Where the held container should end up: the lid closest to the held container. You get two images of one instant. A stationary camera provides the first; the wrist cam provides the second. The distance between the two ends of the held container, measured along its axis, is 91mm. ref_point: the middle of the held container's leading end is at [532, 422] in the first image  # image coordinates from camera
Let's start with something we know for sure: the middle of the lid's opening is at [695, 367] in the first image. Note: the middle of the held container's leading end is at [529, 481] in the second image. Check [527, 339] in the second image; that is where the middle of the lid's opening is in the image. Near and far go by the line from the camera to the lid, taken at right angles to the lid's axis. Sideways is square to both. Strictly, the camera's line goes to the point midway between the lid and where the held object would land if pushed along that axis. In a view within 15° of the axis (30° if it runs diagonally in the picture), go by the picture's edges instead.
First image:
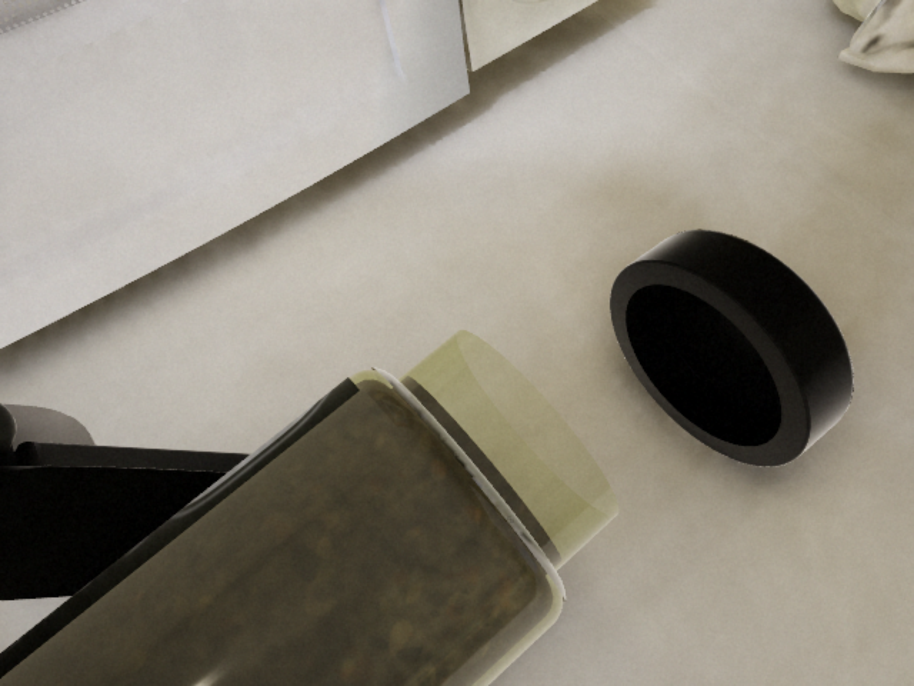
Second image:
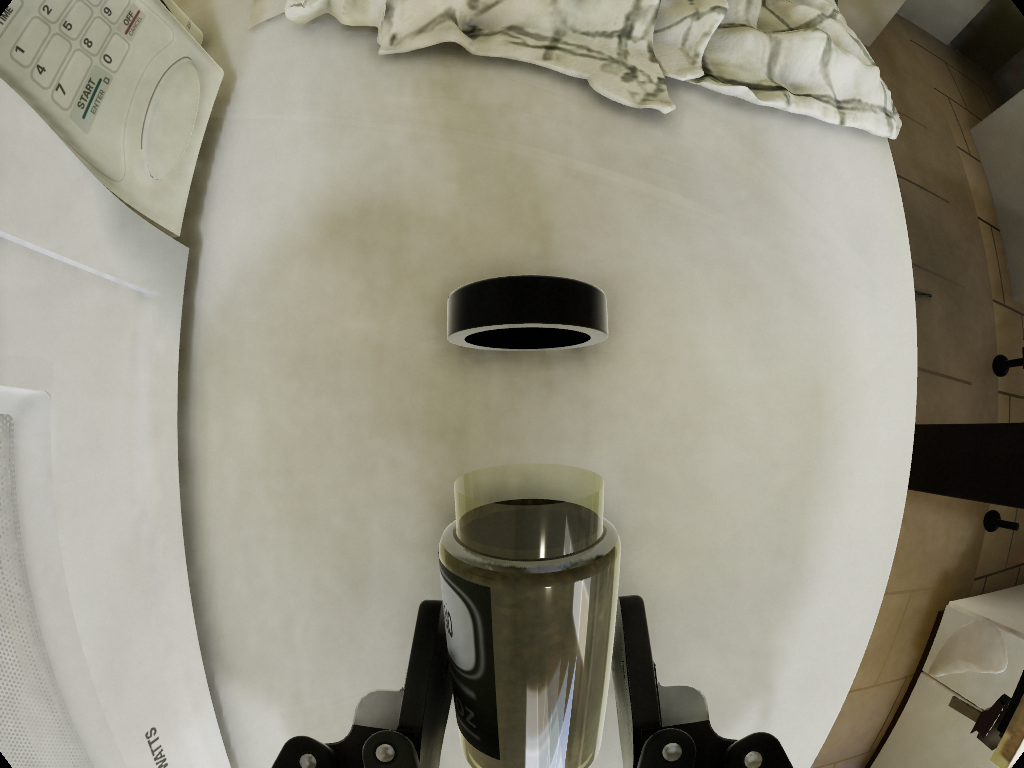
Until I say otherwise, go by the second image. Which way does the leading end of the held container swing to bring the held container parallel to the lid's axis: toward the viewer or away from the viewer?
away
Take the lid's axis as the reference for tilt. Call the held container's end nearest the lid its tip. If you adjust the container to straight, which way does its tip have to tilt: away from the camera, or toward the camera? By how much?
Away from the camera, 7 degrees
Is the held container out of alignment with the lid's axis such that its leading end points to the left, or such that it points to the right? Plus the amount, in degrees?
0 degrees
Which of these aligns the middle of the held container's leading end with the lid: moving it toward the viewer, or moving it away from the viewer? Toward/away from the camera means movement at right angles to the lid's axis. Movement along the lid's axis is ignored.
away
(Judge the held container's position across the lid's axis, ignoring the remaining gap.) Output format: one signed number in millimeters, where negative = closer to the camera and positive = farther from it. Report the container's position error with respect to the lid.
-18.9
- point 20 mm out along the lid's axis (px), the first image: [614, 430]
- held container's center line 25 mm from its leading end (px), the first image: [398, 537]
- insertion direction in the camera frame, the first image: [0.80, -0.54, 0.26]
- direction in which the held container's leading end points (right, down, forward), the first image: [0.77, -0.62, 0.17]
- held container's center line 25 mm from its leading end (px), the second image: [530, 576]
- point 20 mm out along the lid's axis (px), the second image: [528, 412]
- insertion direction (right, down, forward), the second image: [-0.01, -1.00, 0.07]
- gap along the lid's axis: 36.0 mm
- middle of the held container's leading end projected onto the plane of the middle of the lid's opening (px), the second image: [527, 326]
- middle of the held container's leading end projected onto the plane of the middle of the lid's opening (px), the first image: [704, 294]
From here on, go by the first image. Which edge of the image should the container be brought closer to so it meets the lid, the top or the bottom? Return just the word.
bottom
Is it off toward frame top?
Yes
